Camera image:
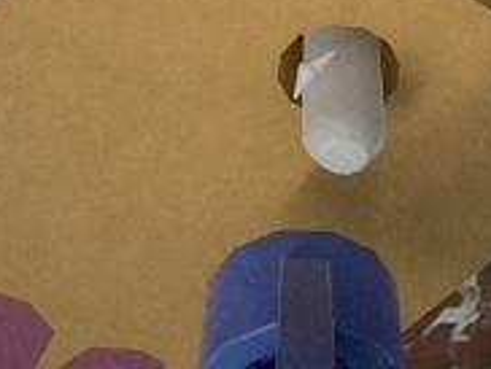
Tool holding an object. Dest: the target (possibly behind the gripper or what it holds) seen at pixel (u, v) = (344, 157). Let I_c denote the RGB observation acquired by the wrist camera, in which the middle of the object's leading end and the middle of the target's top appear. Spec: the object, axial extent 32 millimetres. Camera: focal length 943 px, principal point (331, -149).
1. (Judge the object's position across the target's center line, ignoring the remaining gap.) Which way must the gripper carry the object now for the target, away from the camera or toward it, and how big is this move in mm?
Toward the camera, 18.0 mm.

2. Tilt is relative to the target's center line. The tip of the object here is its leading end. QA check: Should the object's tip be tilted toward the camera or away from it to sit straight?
The tip should be tilted 5° toward the camera.

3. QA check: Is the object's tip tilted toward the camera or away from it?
The tip is tilted 5° away from the camera.

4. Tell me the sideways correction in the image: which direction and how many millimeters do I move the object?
Right, 4.6 mm

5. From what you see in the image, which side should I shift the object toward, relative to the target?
The right
